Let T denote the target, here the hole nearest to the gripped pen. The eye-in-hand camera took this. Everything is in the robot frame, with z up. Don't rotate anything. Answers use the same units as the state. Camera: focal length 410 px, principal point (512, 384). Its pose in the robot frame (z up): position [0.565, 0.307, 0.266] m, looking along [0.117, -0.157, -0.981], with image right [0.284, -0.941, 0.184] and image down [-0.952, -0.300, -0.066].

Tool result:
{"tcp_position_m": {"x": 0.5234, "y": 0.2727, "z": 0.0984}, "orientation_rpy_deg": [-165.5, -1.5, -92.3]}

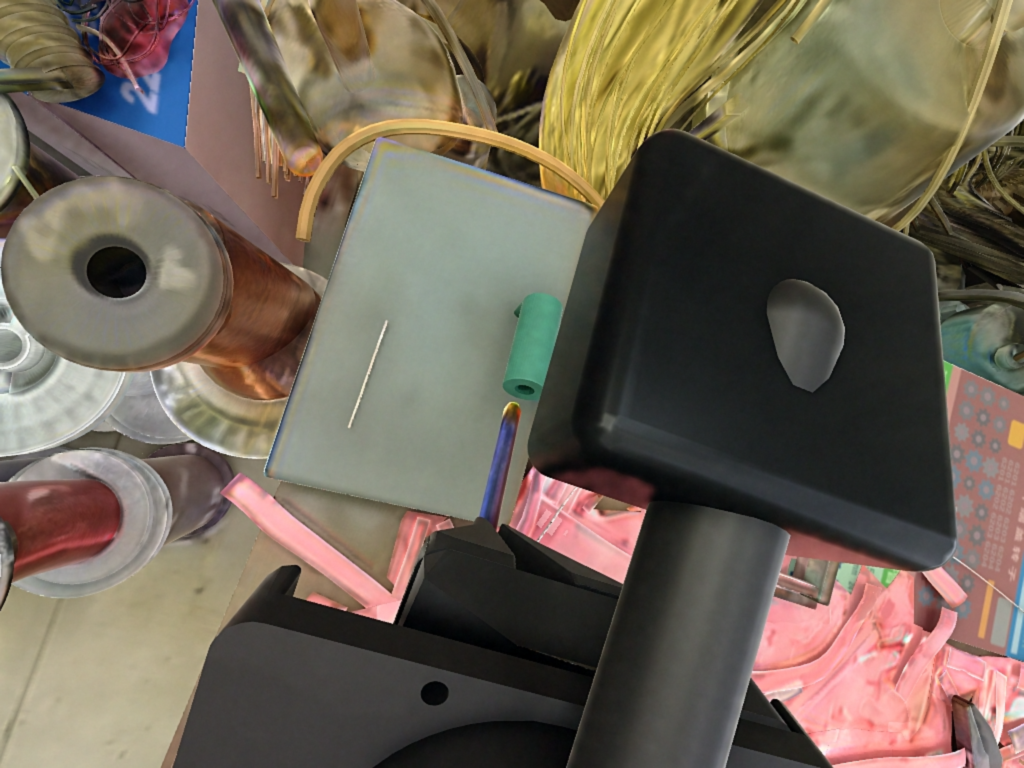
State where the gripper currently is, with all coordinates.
{"x": 0.5234, "y": 0.2727, "z": 0.0984}

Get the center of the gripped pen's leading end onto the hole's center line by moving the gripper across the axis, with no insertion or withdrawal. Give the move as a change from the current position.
{"x": 0.0016, "y": -0.0027, "z": 0.0042}
